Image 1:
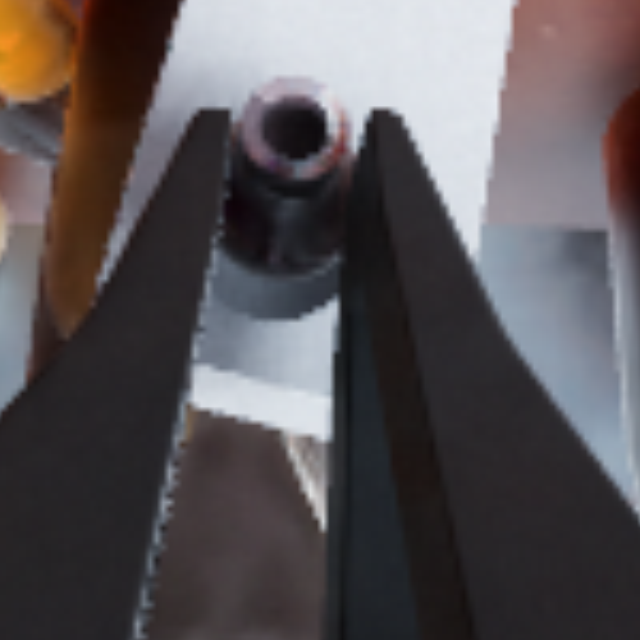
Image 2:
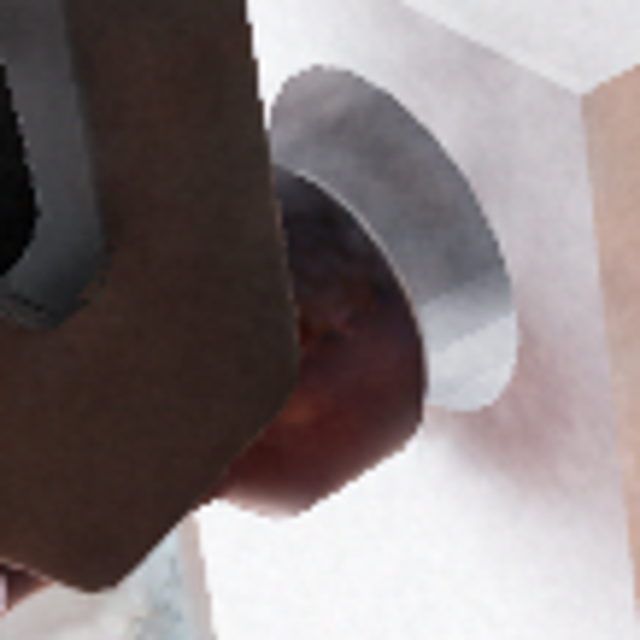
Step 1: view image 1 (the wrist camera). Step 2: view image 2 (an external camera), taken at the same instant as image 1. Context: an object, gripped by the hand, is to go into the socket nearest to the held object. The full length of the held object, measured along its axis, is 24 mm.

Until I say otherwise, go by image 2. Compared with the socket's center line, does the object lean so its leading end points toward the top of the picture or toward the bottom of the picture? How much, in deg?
Up, 2 deg
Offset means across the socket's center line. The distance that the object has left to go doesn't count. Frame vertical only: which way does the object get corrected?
Toward the top
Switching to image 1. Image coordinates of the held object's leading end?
(280, 208)
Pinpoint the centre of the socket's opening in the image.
(272, 232)
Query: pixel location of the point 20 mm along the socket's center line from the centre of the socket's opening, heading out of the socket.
(287, 179)
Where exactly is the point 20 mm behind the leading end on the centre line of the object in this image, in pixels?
(297, 144)
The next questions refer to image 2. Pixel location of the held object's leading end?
(339, 293)
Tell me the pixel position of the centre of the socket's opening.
(389, 237)
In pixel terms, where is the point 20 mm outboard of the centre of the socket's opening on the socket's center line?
(53, 410)
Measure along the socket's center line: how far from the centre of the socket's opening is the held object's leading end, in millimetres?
3.2 mm
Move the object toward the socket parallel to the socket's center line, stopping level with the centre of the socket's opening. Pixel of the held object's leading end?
(390, 266)
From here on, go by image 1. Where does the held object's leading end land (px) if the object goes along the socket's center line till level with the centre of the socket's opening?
(278, 216)
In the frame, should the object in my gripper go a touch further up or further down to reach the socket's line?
down
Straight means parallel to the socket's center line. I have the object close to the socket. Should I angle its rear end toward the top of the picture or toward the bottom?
Bottom
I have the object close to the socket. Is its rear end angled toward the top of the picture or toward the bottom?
Top
